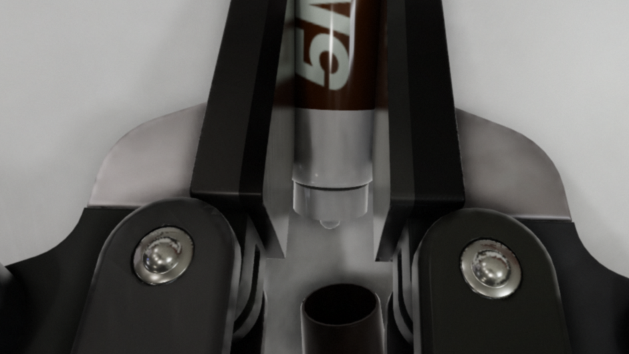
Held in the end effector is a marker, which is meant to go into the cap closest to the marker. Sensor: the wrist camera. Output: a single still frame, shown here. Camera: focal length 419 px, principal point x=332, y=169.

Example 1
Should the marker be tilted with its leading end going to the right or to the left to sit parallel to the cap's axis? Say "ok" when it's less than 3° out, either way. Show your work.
Leading end at x=329, y=228
30 mm back along its center line: x=334, y=59
If it were straight, that would be at x=313, y=60
The difference has a component of 20.8 px to the right
At about 6.0 px/mm, that's 20.8 / 6.0 = 3.5 mm
Its back end leans asin(3.5 / 30) = 7° that way, so its leading end points to the left
=> right
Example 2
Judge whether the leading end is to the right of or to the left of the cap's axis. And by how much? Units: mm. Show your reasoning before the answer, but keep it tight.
Leading end at x=329, y=228, cap at x=340, y=302
Gap along the axis ≈ 16.9 mm
Pushed straight in, it lands at x=337, y=308
Its miss has a component of 3.1 px to the left
Scale that way ≈ 5.08 px/mm
Offset = 3.1 / 5.08 = 0.6 mm
=> left, 0.6 mm
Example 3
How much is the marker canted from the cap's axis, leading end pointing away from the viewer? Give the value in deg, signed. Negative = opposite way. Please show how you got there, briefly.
If it were straight, the marker would be seen about 68° from end-on
It's seen about 68° from end-on
Its back end leans 68 - 68 = 0°
=> 0
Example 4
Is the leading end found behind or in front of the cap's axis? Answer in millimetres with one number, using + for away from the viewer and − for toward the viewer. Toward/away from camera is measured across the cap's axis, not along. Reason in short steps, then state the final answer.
Leading end at x=329, y=228, cap at x=340, y=302
Gap along the axis ≈ 16.9 mm
Pushed straight in, it lands at x=337, y=308
Its miss has a component of 6.0 px toward the viewer
Scale that way ≈ 2.87 px/mm
Offset = 6.0 / 2.87 = 2.1 mm
=> -2.1
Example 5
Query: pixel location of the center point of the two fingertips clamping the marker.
x=335, y=19
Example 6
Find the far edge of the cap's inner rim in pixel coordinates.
x=338, y=283
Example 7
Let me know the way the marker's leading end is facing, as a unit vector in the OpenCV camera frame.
[-0.03, 0.97, 0.24]
